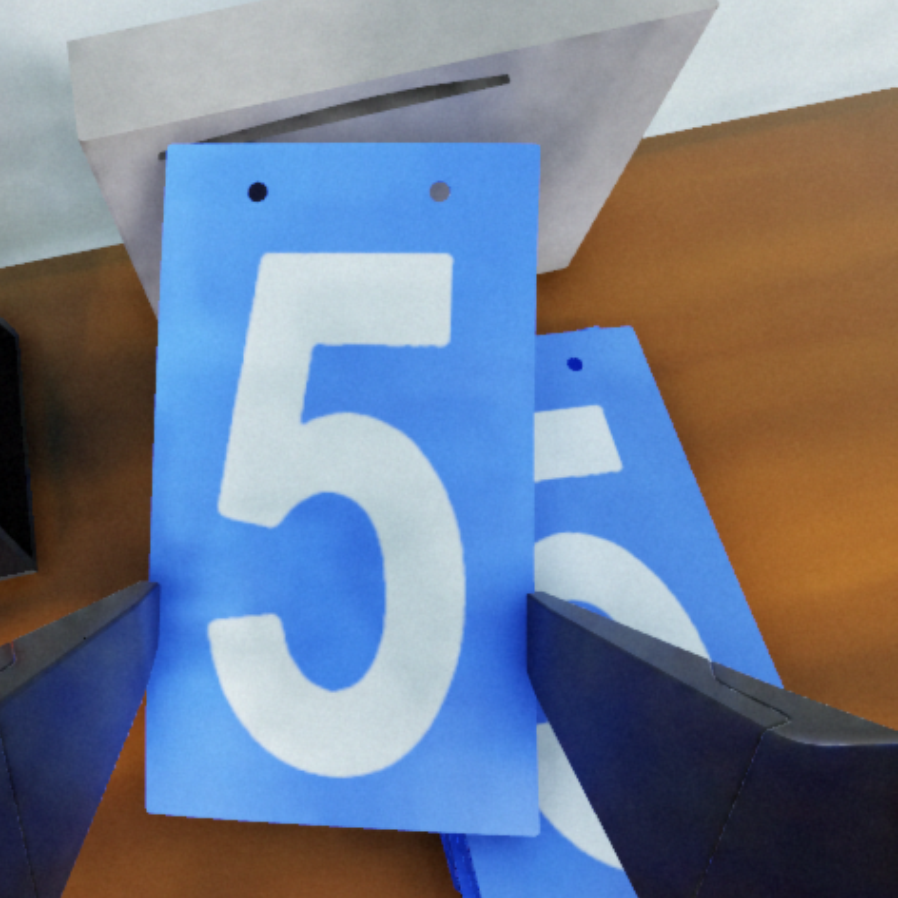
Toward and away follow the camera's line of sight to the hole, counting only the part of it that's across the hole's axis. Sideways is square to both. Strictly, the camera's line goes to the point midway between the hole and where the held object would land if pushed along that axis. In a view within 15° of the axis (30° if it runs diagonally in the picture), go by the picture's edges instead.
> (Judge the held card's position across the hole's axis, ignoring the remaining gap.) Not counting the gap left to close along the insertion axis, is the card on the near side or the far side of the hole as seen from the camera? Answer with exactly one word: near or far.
near
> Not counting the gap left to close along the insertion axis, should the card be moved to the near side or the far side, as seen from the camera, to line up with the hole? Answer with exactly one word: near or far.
far
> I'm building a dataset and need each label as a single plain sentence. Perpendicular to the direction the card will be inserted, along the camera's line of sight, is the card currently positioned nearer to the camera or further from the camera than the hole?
It is positioned nearer to the camera.
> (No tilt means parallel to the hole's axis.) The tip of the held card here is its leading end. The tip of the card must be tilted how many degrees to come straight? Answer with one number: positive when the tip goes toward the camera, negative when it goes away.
-9°
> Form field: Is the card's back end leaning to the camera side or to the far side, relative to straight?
The back end leans 9° to the far side.
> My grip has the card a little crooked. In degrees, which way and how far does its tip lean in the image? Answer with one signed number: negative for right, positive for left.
-18°
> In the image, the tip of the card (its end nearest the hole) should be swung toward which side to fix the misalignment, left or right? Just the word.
left
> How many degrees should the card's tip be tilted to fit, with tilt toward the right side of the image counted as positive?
-18°
